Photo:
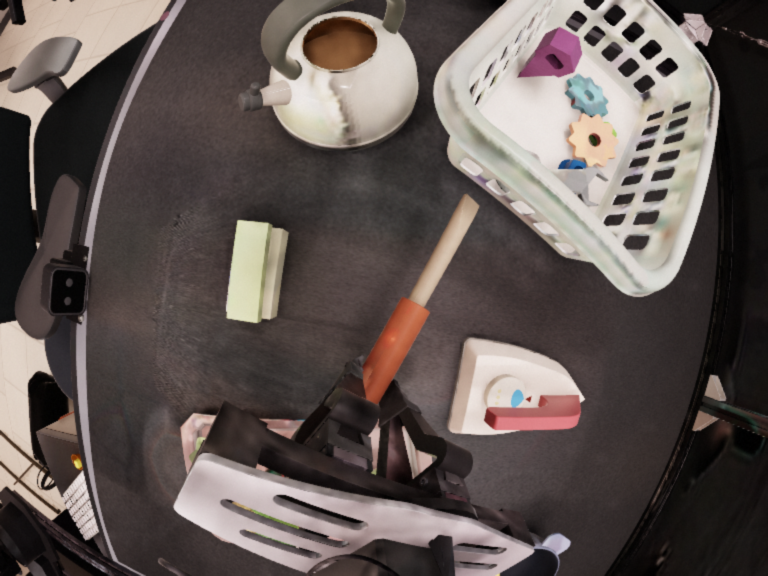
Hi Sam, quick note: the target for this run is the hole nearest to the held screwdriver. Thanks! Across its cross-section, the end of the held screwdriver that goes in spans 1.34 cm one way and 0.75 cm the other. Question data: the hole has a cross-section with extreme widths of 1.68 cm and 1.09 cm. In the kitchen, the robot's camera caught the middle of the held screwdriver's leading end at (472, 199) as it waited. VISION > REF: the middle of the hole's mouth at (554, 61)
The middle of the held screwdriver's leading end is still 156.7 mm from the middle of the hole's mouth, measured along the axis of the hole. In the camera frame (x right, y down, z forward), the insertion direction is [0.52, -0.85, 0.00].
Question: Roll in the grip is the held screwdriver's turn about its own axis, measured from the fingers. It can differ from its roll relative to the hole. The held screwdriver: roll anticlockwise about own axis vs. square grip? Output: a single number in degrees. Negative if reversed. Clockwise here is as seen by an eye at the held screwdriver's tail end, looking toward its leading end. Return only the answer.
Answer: -10
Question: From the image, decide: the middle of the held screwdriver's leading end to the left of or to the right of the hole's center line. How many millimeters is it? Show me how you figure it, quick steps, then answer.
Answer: Leading end at (472, 199), hole at (554, 61)
Gap along the axis ≈ 156.7 mm
Pushed straight in, it lands at (551, 56)
Its miss has a component of 4.9 px to the left
Scale that way ≈ 1.2 px/mm
Offset = 4.9 / 1.2 = 4.1 mm
Answer: 4.1 mm left
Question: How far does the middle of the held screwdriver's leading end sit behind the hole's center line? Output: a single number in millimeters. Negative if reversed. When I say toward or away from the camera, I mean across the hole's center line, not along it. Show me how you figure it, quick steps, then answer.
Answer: Leading end at (472, 199), hole at (554, 61)
Gap along the axis ≈ 156.7 mm
Pushed straight in, it lands at (551, 56)
Its miss has a component of 2.8 px toward the viewer
Scale that way ≈ 0.79 px/mm
Offset = 2.8 / 0.79 = 3.5 mm
Answer: -3.5
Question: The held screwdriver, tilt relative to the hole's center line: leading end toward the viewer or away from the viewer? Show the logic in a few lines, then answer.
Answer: If it were straight, the held screwdriver would be seen about 70° from end-on
It's seen about 65° from end-on
Its tail end leans 70 - 65 = 5° toward the viewer, so its leading end points away from the viewer
Answer: away
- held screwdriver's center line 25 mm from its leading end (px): (455, 231)
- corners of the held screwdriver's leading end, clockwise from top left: (464, 193), (467, 193), (480, 205), (476, 205)
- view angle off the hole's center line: 42°
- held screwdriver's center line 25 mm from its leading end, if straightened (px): (453, 231)
